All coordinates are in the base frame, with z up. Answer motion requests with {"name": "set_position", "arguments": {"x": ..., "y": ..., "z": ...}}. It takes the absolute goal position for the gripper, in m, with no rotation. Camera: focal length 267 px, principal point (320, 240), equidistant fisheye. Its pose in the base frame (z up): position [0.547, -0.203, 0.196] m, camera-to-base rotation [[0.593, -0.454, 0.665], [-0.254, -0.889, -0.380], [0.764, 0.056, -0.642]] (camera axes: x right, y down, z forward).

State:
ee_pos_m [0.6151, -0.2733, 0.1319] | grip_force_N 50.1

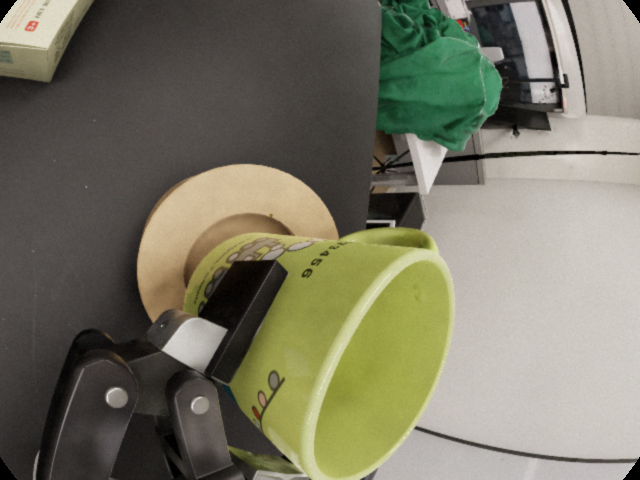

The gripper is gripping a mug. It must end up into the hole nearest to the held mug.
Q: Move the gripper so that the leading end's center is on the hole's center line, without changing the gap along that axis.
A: {"name": "set_position", "arguments": {"x": 0.6205, "y": -0.2696, "z": 0.1342}}
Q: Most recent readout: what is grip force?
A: 50.1 N
